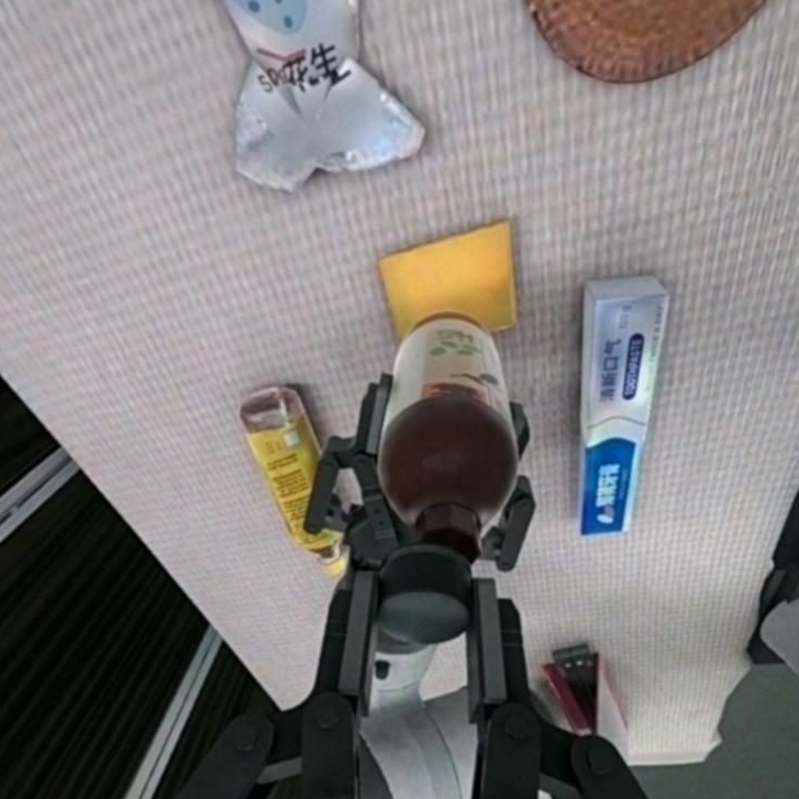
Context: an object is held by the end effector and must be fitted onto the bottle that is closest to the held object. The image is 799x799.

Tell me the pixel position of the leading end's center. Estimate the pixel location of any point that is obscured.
(425, 573)

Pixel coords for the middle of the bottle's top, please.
(447, 550)

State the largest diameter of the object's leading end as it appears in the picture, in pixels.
93 px

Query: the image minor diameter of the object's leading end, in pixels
58 px

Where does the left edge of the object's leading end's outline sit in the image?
(378, 572)

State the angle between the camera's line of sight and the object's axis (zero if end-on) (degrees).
51°

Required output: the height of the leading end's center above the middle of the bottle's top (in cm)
1.7 cm

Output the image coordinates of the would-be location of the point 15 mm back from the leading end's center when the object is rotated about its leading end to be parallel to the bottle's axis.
(423, 610)

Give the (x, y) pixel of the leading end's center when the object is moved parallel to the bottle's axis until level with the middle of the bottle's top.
(426, 537)

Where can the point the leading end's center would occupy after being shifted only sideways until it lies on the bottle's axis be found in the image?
(448, 587)

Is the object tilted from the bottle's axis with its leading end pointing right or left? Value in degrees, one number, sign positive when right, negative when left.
1

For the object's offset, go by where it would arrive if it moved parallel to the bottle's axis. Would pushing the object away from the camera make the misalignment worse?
No

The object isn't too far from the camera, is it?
No, it isn't.

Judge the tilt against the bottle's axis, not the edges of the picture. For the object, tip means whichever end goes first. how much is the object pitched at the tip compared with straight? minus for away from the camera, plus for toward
+5°

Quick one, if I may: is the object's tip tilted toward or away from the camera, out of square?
Toward

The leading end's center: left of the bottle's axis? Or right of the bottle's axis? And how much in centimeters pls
left, 0.8 cm

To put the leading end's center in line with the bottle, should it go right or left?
right
